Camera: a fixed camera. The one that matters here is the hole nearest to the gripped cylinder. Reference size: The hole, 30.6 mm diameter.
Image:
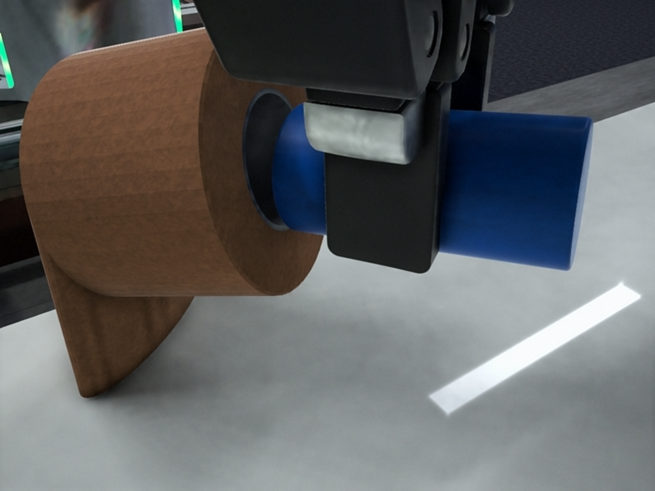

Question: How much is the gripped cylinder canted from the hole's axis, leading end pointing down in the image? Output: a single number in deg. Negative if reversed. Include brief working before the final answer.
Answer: Leading end at [302, 167]
50 mm back along its center line: [525, 189]
If it were straight, that would be at [528, 146]
The difference has a component of 42.3 px down in the image
At about 5.02 px/mm, that's 42.3 / 5.02 = 8.4 mm
Its rear end leans asin(8.4 / 50) = 10° that way, so its leading end points up in the image
=> -10

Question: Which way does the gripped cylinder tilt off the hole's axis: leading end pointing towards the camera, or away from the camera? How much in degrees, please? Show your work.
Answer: If it were straight, the gripped cylinder would be seen about 66° from end-on
It's seen about 63° from end-on
Its rear end leans 66 - 63 = 3° towards the camera, so its leading end points away from the camera
=> Away, 3°

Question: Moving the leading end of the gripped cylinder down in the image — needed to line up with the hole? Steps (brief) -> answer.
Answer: Leading end at [302, 167], hole at [278, 160]
Gap along the axis ≈ 5.4 mm
Pushed straight in, it lands at [281, 169]
Its miss has a component of 9.7 px down in the image
Scale that way ≈ 4.31 px/mm
Offset = 9.7 / 4.31 = 2.3 mm
=> No

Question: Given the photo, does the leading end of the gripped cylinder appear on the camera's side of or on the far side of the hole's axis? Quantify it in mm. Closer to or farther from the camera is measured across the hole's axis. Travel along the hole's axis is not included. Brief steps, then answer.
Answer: Leading end at [302, 167], hole at [278, 160]
Gap along the axis ≈ 5.4 mm
Pushed straight in, it lands at [281, 169]
Its miss has a component of 2.3 px away from the camera
Scale that way ≈ 1.91 px/mm
Offset = 2.3 / 1.91 = 1.2 mm
=> Far side, 1.2 mm
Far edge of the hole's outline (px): [305, 157]
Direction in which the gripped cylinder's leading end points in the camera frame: [-0.90, -0.14, 0.41]
